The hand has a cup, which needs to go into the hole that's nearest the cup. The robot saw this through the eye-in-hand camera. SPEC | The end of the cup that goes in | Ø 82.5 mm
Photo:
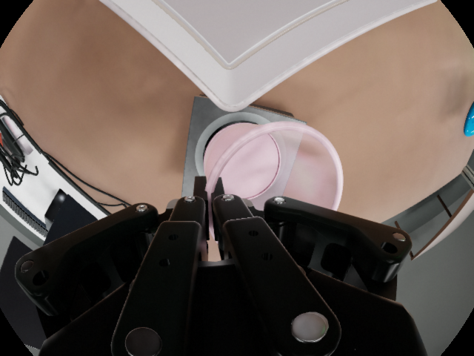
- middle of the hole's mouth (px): [241, 159]
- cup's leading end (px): [243, 162]
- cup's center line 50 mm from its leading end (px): [259, 177]
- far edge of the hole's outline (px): [250, 191]
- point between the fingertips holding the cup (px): [208, 191]
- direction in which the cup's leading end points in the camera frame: [-0.22, -0.31, 0.93]
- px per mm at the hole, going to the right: 0.9
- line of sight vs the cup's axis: 20 deg
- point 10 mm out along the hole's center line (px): [242, 162]
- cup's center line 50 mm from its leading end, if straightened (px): [249, 185]
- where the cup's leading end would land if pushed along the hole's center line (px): [242, 159]
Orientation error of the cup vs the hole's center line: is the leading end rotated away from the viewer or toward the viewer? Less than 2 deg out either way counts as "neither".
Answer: away
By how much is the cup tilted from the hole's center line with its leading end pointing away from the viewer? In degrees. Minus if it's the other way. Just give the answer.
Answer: +5
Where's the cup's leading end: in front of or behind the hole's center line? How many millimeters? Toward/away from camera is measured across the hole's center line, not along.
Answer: behind, 0.4 mm
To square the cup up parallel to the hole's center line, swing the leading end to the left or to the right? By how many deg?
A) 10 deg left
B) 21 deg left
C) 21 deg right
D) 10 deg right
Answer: D
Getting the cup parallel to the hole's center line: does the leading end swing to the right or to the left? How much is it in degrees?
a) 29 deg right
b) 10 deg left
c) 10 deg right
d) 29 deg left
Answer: c
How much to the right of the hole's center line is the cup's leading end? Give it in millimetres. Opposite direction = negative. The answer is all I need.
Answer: +0.8
